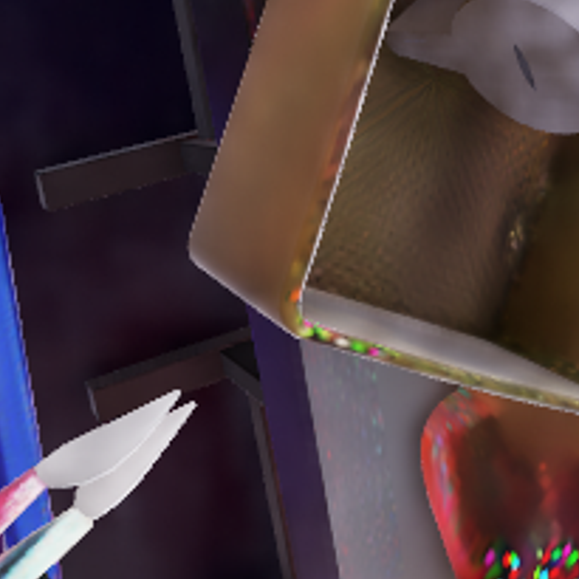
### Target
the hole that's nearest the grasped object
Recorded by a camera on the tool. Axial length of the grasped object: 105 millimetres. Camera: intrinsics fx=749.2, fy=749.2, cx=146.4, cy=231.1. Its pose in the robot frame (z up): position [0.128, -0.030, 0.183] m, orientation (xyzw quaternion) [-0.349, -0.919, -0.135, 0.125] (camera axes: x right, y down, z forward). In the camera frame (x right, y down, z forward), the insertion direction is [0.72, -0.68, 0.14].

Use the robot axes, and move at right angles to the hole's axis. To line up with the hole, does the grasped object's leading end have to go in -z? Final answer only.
no
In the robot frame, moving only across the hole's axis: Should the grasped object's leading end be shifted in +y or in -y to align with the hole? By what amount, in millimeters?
-y, 2 mm
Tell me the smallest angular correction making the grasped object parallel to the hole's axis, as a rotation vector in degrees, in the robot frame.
[0, -15, -4]
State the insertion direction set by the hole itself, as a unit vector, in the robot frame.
[-1.00, 0.00, 0.00]
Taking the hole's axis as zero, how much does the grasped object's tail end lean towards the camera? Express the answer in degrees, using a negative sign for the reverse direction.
-15
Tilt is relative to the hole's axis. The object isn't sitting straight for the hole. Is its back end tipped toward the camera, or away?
Away
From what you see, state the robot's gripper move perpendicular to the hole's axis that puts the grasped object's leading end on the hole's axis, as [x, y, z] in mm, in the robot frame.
[0.0, -2.0, 4.2]
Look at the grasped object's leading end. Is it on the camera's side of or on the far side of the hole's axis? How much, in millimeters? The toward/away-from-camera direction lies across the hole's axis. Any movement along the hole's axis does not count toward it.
far side, 5 mm
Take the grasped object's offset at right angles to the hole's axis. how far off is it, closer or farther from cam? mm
farther, 5 mm
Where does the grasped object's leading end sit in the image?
(187, 396)
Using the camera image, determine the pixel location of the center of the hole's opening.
(524, 67)
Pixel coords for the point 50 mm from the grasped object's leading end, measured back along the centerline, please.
(18, 537)
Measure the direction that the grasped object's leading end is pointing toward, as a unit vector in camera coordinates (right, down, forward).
[0.74, -0.66, -0.13]
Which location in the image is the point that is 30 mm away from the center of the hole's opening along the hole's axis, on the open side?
(436, 154)
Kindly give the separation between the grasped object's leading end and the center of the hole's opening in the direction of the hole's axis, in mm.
107 mm
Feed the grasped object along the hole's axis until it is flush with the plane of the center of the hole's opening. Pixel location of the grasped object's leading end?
(514, 75)
